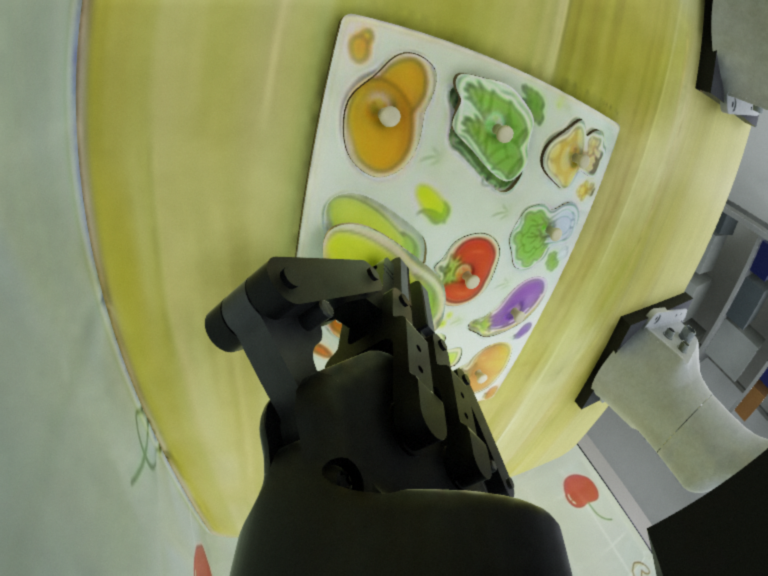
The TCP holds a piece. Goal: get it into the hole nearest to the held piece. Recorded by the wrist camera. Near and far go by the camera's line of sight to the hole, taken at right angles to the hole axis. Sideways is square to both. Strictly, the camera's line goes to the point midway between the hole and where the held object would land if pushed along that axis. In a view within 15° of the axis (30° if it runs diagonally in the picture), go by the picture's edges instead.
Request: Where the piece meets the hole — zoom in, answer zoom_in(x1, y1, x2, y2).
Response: zoom_in(250, 120, 530, 400)
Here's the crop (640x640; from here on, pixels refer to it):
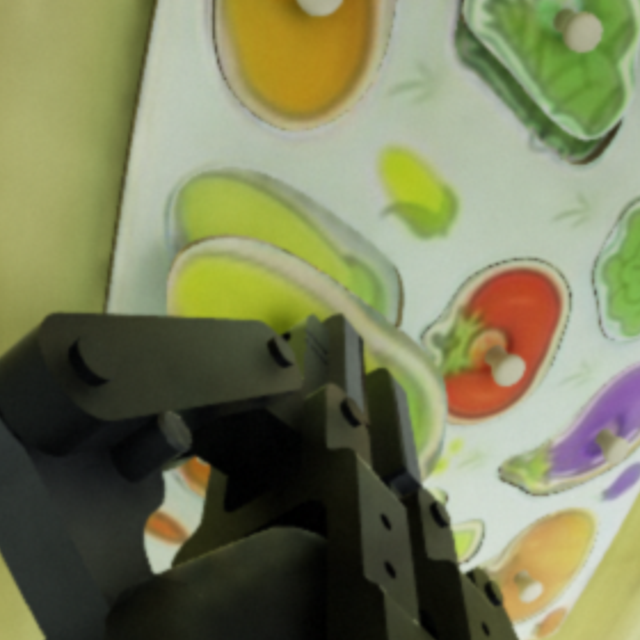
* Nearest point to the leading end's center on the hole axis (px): x=336, y=361
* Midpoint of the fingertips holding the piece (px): x=334, y=390

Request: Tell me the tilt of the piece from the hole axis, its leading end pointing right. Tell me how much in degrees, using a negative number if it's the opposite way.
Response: +1

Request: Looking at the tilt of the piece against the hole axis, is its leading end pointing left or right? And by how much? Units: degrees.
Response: 1° right
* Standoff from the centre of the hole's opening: 35.7 mm
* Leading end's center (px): x=307, y=379

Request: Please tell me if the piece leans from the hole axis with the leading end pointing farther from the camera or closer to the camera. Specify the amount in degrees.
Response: 13° farther

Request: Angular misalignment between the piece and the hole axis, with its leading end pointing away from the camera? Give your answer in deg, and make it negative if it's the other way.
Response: +13
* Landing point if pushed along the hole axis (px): x=265, y=306
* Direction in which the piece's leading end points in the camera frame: [-0.19, -0.40, 0.90]
